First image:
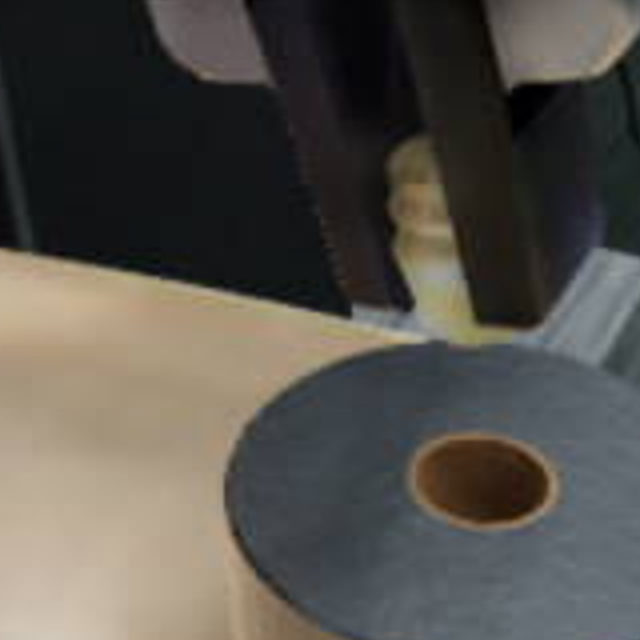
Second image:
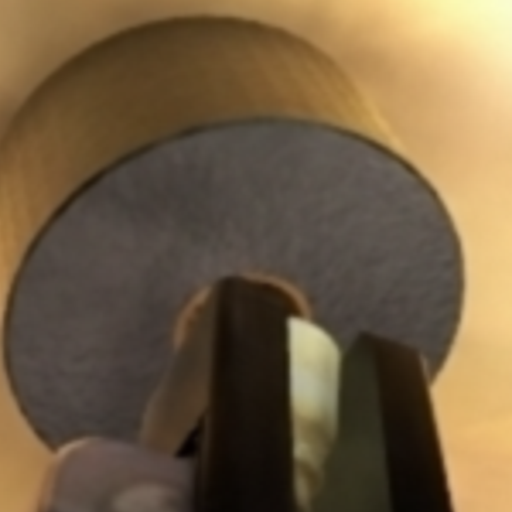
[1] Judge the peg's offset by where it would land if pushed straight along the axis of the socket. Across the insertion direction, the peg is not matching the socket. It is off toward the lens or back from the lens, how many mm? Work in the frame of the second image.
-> Toward the lens, 8.9 mm.
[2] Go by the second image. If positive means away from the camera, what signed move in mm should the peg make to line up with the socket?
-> +8.9 mm
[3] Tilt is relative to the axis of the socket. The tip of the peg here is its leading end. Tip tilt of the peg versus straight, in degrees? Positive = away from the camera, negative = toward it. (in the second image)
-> -4°
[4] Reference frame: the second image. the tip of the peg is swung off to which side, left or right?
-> right
